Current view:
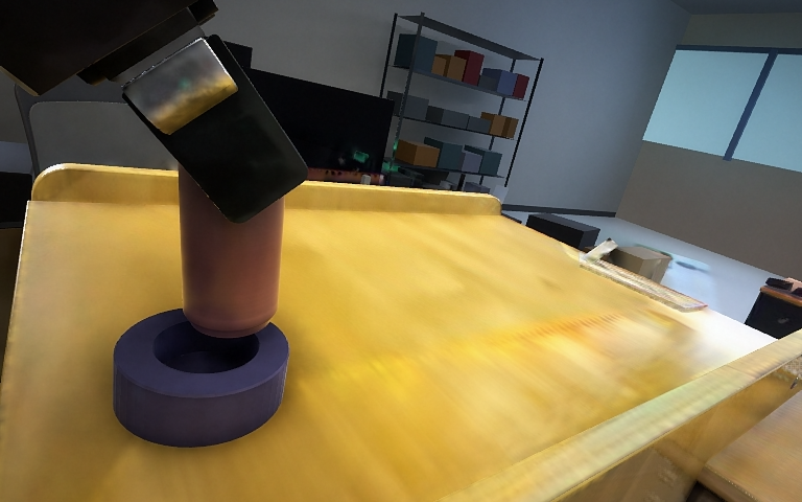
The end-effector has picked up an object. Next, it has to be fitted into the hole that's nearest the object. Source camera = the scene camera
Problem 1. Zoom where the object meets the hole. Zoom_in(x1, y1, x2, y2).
zoom_in(80, 180, 320, 420)
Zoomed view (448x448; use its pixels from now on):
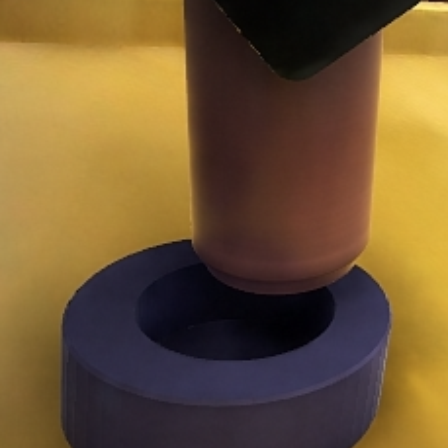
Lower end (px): [283, 252]
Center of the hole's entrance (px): [239, 305]
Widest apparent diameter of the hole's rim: 201 px
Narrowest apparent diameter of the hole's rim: 101 px
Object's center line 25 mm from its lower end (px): [286, 116]
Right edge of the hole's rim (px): [335, 306]
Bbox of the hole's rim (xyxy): [134, 259, 335, 360]
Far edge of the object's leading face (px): [285, 214]
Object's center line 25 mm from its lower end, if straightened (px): [298, 113]
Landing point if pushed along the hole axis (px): [281, 274]

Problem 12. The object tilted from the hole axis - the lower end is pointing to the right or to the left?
Right

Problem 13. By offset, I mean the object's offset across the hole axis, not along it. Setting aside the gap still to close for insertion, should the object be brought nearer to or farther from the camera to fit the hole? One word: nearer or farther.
nearer

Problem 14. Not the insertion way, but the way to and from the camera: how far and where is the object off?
9.6 mm too far from the camera

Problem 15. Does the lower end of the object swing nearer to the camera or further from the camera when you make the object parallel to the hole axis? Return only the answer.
Nearer

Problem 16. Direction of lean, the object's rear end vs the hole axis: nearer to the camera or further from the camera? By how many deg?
Nearer, 4 deg
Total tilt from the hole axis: 6 deg
